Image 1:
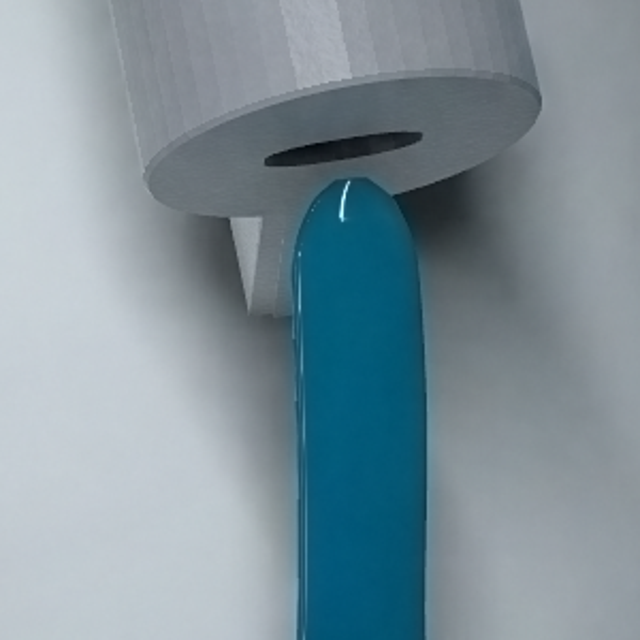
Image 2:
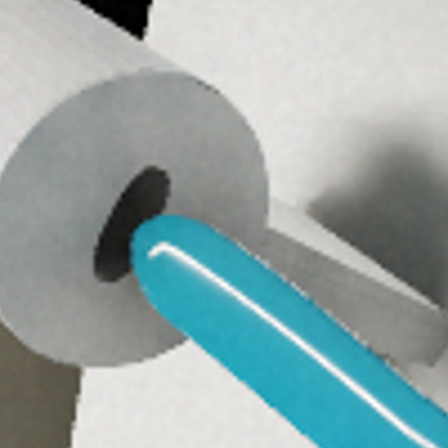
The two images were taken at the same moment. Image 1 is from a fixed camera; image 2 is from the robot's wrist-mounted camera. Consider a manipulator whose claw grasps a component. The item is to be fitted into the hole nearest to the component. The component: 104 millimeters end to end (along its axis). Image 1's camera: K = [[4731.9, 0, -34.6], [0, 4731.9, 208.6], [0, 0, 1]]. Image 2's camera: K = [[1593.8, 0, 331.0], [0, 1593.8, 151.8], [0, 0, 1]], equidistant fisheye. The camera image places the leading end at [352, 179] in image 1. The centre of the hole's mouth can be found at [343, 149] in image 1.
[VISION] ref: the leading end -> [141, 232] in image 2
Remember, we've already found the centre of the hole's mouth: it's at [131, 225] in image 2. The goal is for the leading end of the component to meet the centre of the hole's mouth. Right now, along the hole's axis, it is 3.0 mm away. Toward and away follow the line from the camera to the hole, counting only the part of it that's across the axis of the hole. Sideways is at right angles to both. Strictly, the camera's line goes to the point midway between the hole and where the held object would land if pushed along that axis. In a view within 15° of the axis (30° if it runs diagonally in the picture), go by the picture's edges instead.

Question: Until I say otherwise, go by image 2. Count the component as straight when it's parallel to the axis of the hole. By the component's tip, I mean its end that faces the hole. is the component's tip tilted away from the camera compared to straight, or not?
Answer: no
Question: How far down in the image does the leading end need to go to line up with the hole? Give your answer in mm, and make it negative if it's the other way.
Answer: 0.1
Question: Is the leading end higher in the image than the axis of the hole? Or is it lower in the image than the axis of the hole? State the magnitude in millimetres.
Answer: 0.1 mm higher
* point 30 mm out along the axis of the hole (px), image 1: [409, 462]
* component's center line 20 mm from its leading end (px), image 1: [357, 395]
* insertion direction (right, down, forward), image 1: [-0.17, -0.94, 0.30]
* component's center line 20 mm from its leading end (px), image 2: [262, 333]
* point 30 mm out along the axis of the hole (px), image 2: [253, 330]
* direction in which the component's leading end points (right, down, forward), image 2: [-0.71, -0.53, 0.46]
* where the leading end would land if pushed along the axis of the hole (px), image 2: [130, 222]
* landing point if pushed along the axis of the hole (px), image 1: [346, 147]
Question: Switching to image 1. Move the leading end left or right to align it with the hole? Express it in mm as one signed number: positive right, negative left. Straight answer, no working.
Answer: -0.3
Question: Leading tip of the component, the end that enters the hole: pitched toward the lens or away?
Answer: Toward the lens
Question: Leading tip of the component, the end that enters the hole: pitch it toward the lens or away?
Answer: Away
